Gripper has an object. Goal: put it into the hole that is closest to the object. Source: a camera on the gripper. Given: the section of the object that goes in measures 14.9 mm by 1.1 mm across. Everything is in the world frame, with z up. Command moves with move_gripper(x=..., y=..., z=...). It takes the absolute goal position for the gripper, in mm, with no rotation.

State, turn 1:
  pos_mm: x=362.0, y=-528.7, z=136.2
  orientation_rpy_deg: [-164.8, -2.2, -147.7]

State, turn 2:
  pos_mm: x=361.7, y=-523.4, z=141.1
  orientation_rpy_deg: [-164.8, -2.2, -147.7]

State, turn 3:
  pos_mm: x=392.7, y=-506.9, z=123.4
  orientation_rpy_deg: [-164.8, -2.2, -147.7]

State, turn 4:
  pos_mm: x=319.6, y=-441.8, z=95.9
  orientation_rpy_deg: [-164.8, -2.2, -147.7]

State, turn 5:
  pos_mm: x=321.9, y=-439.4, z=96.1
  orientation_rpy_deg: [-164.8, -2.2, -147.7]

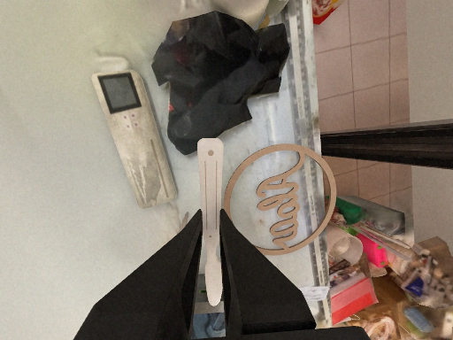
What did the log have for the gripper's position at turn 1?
x=362.0, y=-528.7, z=136.2
